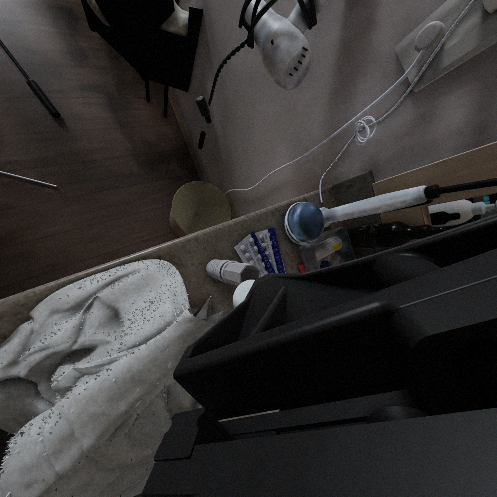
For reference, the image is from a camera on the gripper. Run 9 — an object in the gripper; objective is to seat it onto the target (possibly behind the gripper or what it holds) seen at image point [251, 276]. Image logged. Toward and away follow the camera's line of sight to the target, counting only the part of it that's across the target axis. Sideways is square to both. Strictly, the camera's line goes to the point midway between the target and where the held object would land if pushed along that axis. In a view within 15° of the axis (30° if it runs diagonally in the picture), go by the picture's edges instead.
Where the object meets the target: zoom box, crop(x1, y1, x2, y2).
crop(190, 220, 310, 340)
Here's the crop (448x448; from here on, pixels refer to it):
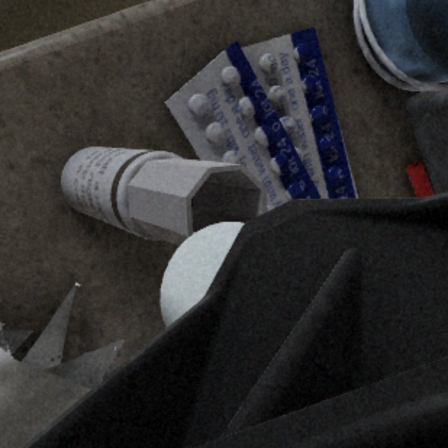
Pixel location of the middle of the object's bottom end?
[221, 289]
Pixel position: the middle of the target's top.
[228, 211]
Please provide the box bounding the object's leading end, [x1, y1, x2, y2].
[157, 221, 280, 358]
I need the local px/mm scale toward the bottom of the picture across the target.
4.0
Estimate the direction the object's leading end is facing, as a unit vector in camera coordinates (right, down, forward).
[-0.43, 0.03, 0.90]
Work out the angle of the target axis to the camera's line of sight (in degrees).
29
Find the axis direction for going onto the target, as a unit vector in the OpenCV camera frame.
[-0.45, 0.04, 0.89]
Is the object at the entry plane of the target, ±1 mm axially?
no
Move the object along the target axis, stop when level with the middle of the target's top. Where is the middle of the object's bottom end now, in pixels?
[183, 271]
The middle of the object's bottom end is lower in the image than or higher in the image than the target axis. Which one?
lower
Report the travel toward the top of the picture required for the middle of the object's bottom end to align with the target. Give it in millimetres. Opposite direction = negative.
17
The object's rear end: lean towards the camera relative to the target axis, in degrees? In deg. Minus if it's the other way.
1
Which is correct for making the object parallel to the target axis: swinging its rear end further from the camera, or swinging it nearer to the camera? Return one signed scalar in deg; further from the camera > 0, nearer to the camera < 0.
1
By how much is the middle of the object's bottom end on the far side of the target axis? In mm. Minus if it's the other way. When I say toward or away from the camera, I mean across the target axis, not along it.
-7
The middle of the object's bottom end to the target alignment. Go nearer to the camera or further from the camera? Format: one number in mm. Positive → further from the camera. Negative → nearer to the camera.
7
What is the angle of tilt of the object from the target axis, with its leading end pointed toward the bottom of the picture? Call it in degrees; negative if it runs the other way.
-1
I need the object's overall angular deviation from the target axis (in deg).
2
